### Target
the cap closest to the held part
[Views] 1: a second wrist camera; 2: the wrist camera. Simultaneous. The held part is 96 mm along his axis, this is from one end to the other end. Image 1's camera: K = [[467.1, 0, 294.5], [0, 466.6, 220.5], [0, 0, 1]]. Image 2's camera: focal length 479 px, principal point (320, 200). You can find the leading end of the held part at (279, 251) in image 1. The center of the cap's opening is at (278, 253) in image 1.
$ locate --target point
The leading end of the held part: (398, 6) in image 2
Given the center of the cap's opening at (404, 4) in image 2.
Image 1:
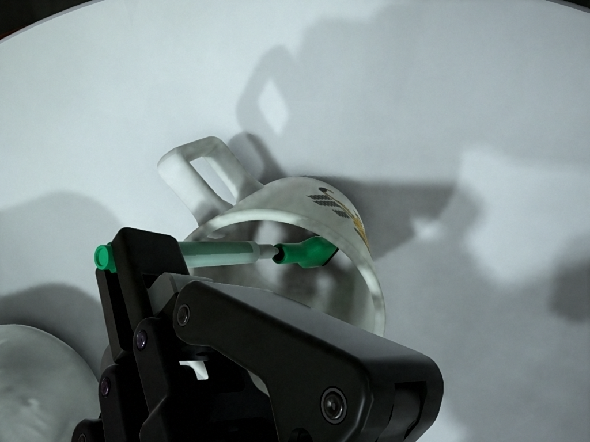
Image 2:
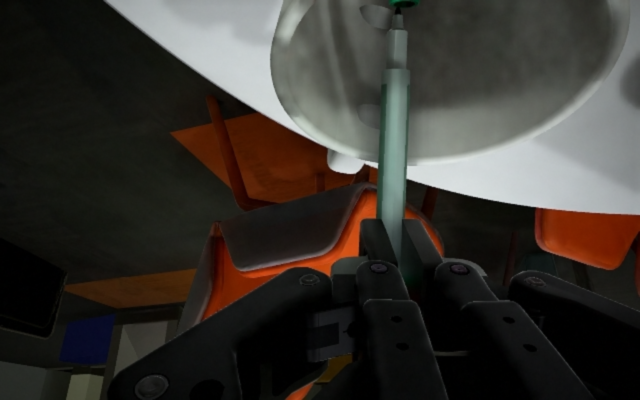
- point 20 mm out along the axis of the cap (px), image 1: (252, 255)
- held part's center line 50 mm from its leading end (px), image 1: (205, 253)
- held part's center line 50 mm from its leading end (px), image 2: (392, 154)
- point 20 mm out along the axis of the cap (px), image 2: (402, 64)
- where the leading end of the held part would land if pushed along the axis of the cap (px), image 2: (398, 4)
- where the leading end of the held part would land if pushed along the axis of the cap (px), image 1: (280, 250)
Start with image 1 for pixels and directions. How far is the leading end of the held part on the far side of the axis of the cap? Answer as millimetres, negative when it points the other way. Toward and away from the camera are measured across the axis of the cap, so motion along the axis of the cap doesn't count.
-1
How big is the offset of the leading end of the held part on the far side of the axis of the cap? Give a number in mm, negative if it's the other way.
-1
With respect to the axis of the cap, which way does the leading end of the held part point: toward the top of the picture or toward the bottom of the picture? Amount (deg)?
down, 1 deg
